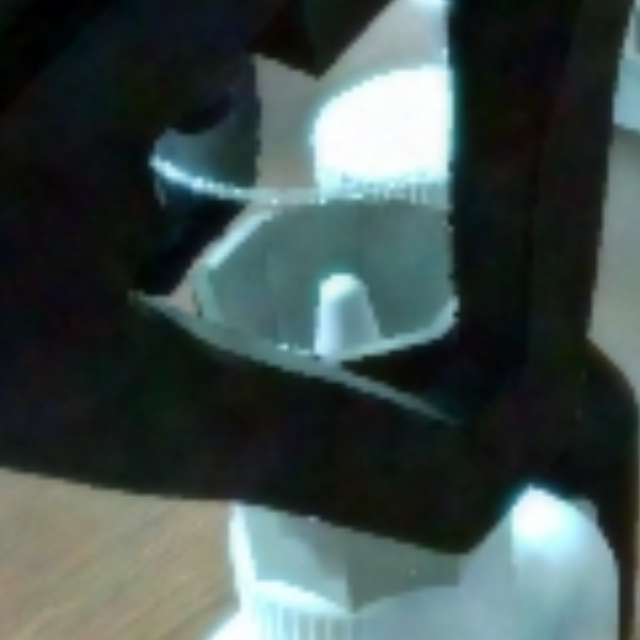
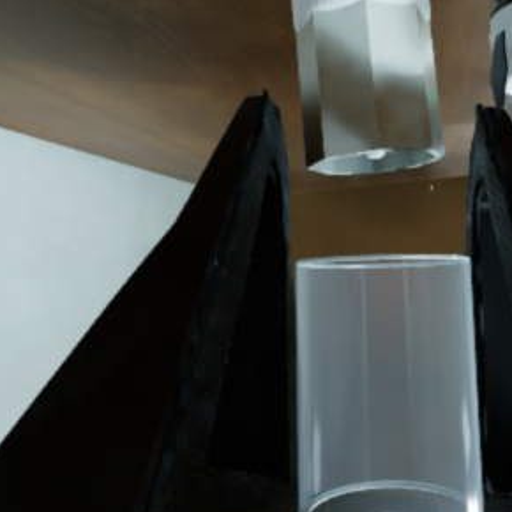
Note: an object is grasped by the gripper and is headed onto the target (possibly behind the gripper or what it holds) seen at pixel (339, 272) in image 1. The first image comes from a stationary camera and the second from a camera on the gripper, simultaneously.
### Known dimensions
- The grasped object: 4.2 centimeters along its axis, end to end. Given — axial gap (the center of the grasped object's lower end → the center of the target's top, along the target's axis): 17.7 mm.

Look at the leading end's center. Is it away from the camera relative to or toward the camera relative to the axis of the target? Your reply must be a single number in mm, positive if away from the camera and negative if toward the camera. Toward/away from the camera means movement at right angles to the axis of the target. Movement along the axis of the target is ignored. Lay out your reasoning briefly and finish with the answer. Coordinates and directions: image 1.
Image 1: leading end at (319, 84), target at (339, 272)
Image 2: leading end at (382, 259), target at (376, 162)
Let g be the gap along the axis, d the offset away from image 1's camera, and s the offset to the right in image 1
s ≈ 0.3 mm
In image 1 it looks 14.5 mm out along the axis: 0.84 g + 0.55 d = 14.5
In image 2 it looks -0.6 mm across the axis (right is positive): 0.8 d - 0.61 s = -0.6
Solving: g = 17.6 mm, d = -0.5 mm
So: -0.5

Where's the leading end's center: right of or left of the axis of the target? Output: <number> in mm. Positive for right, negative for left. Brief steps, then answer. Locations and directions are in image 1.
Leading end at (319, 84), target at (339, 272)
Gap along the axis ≈ 17.7 mm
Pushed straight on, it lands at (344, 275)
Its miss has a component of 3.7 px right
Scale that way ≈ 12.11 px/mm
Offset = 3.7 / 12.11 = 0.3 mm
So: 0.3

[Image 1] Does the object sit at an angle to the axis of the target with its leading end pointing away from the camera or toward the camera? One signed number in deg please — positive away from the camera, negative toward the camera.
5
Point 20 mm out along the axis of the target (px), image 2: (386, 272)
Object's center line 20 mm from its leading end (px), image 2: (386, 377)
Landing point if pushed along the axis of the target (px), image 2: (373, 163)
